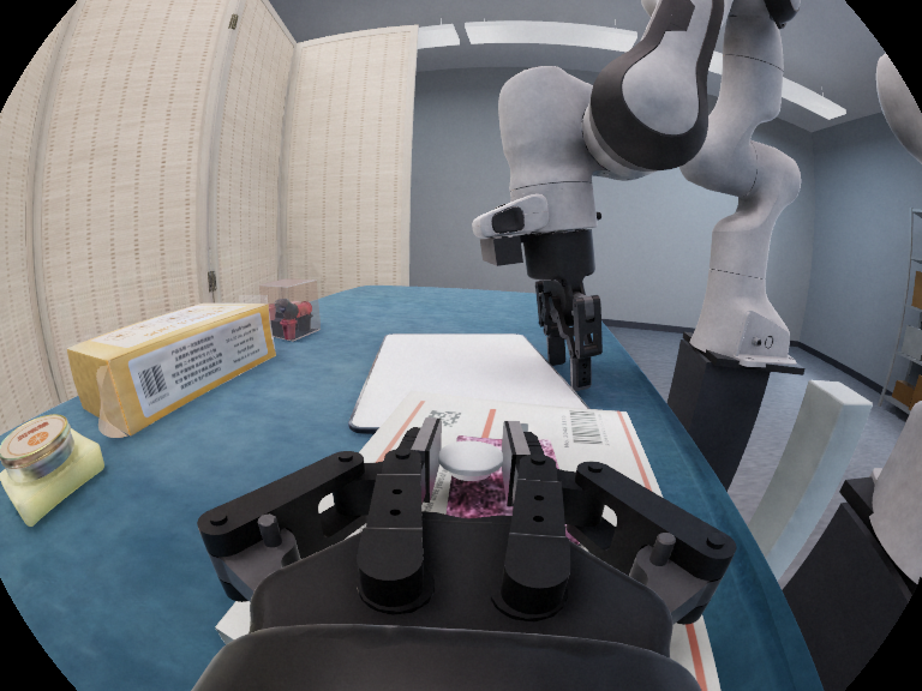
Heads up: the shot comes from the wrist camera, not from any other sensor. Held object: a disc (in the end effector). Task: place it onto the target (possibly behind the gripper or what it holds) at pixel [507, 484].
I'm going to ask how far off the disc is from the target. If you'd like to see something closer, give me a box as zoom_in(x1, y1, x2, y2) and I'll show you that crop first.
zoom_in(290, 281, 700, 691)
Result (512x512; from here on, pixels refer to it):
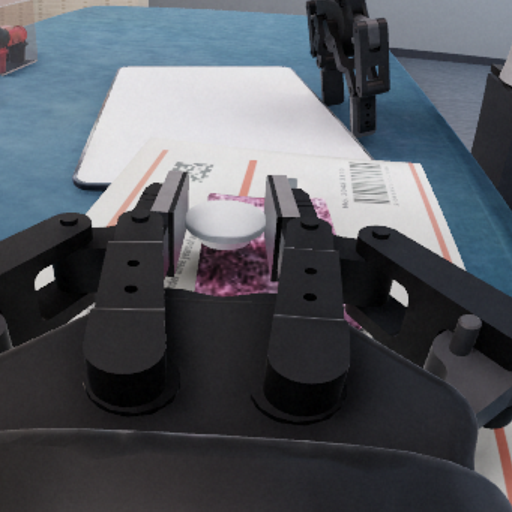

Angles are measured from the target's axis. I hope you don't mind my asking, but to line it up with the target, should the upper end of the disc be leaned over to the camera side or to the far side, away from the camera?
Camera side

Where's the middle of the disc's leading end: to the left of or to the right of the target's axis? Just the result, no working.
left

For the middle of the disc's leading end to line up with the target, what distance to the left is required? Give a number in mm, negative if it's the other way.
-18

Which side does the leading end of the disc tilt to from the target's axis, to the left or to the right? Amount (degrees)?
1 degree right

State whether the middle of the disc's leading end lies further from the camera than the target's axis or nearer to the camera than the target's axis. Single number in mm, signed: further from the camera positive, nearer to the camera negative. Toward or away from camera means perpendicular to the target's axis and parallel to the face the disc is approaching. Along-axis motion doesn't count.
-6

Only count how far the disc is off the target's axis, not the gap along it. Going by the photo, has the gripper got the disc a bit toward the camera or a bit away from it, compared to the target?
A bit toward the camera, 6 mm.
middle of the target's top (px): [271, 253]
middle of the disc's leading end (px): [224, 236]
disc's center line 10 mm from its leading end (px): [226, 212]
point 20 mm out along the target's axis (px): [276, 211]
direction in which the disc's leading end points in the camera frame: [-0.03, 0.99, 0.16]
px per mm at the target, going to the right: 2.6
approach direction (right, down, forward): [-0.03, 0.96, 0.29]
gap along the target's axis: 11 mm
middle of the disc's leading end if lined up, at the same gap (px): [274, 230]
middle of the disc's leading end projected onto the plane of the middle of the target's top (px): [223, 260]
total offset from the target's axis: 19 mm
